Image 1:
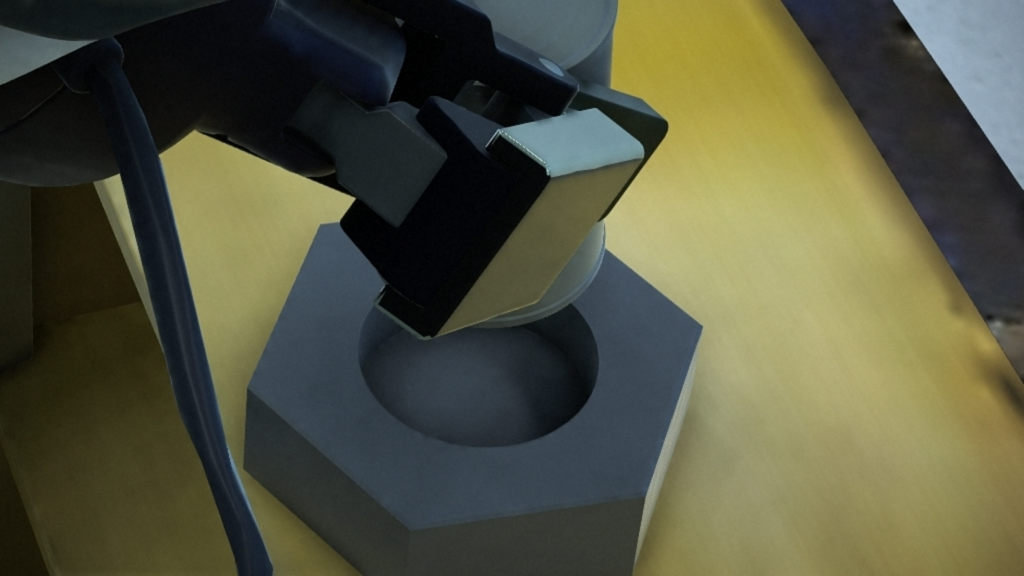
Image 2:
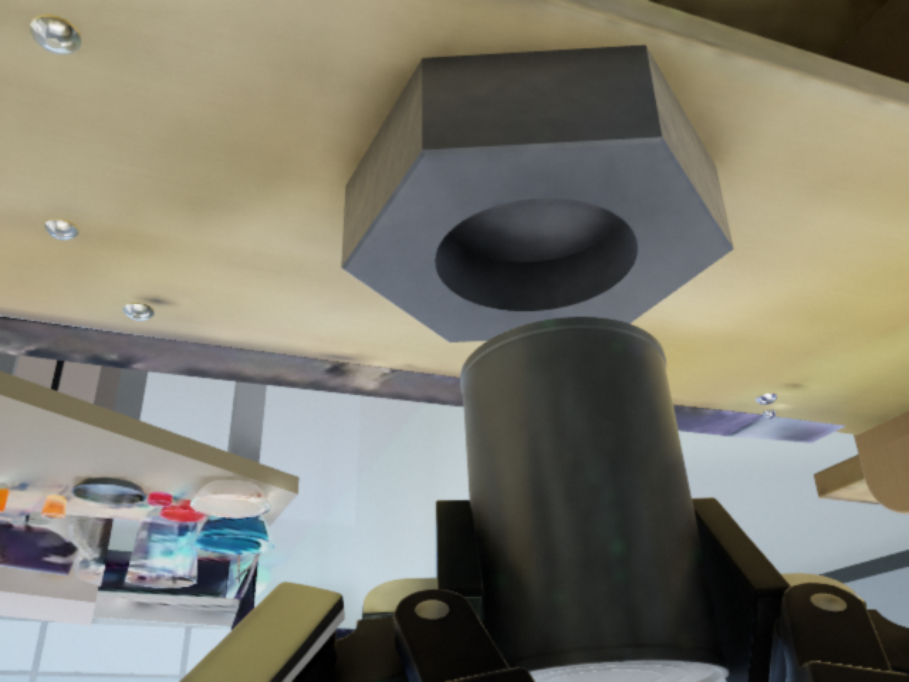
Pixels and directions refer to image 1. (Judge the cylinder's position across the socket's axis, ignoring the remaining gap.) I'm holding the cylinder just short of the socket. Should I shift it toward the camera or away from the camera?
I should shift it toward the camera.
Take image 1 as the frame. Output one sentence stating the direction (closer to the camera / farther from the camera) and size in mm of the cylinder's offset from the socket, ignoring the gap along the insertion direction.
The cylinder is 5 mm farther from the camera.
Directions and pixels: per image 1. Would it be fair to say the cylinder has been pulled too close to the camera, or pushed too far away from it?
pushed
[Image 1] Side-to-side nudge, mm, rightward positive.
1 mm
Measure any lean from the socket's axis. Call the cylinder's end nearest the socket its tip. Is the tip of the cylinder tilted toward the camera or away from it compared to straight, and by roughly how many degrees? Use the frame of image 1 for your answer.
Away from the camera, 1.7°
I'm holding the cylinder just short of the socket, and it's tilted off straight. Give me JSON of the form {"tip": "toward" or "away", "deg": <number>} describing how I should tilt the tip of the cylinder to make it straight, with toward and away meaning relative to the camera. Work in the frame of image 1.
{"tip": "toward", "deg": 1.7}
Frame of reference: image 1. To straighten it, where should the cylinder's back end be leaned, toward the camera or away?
It should be leaned away from the camera.
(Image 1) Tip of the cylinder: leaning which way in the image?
Right
